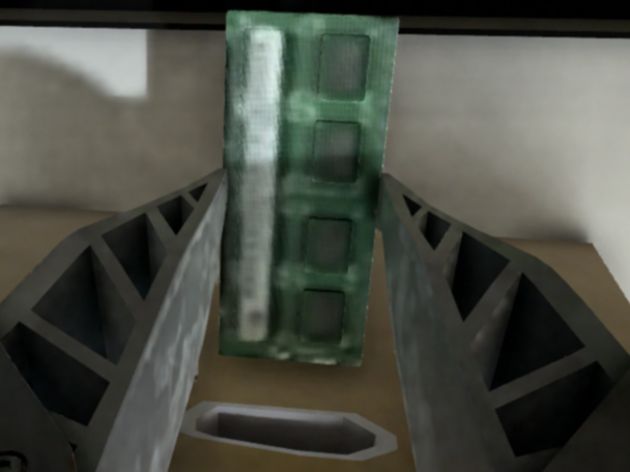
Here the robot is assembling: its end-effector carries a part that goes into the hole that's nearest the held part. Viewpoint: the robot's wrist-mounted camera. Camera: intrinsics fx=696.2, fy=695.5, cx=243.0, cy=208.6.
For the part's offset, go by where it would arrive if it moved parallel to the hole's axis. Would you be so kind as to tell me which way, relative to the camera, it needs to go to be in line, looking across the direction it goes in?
Toward the camera
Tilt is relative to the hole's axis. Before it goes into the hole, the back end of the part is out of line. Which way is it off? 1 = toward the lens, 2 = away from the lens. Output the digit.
2
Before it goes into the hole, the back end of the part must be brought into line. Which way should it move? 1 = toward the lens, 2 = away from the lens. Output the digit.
1
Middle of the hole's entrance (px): (284, 429)
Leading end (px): (289, 360)
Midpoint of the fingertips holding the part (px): (301, 210)
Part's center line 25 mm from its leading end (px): (296, 245)
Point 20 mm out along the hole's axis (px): (290, 348)
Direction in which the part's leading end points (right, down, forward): [-0.03, 0.93, 0.36]
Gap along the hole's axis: 6.3 mm
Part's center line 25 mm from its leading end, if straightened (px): (296, 255)
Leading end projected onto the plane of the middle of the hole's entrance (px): (287, 383)
